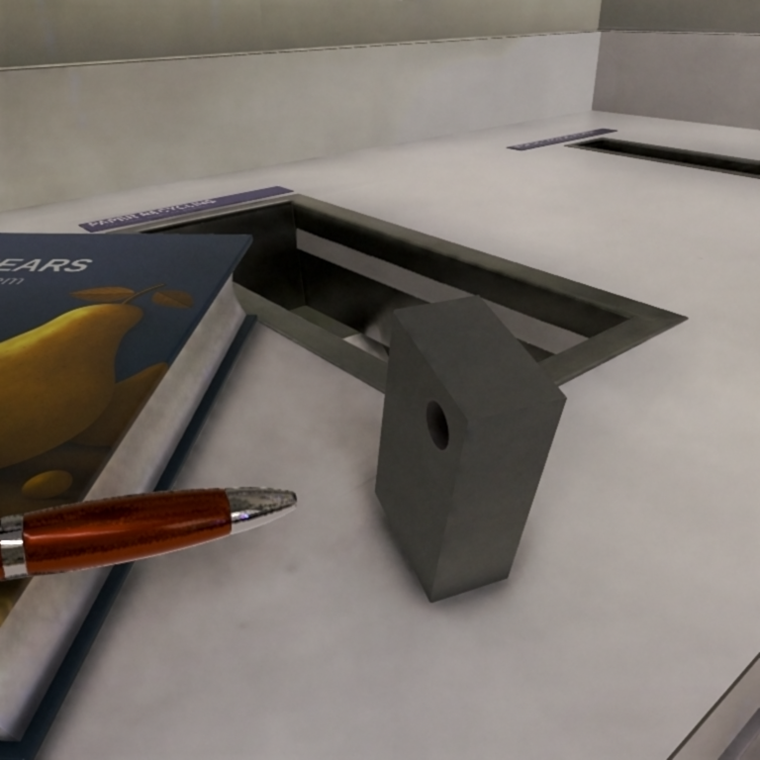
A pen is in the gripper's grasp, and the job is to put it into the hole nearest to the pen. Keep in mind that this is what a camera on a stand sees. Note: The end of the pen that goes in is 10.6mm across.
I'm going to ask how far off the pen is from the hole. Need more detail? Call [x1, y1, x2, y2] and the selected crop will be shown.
[90, 230, 510, 650]
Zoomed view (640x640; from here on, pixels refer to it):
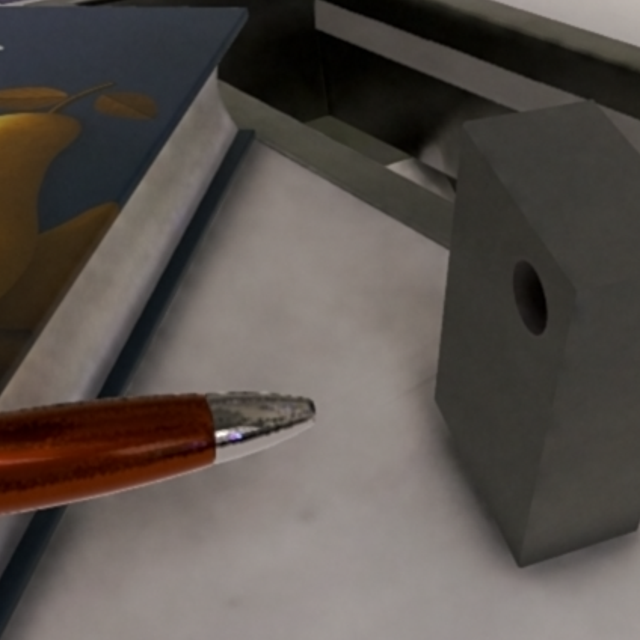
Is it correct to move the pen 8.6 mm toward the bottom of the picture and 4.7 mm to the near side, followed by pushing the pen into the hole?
Not yet. That move goes the wrong way. Swing the pen's tail end 5° toward the bottom of the picture and 4° to the far side, pivoting on its leading end. Move the pen 8.6 mm toward the top of the picture and 4.7 mm to the near side. Then guide it straight in.
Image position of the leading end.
x=313, y=411
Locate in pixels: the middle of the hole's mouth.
x=529, y=297
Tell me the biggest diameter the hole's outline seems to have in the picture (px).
78 px
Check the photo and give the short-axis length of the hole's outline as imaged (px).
30 px
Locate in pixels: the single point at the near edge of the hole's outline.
x=544, y=293
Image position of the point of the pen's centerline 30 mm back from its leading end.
x=96, y=447
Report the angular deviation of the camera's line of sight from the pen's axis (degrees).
76°
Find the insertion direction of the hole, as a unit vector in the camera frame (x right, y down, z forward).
[0.93, -0.19, 0.33]
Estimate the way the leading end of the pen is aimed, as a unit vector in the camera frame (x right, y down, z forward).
[0.92, -0.10, 0.38]
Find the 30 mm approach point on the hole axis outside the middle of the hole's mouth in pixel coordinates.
x=340, y=342
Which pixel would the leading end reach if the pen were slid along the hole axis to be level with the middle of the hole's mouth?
x=532, y=355
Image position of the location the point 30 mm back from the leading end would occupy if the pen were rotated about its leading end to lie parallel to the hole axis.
x=99, y=465
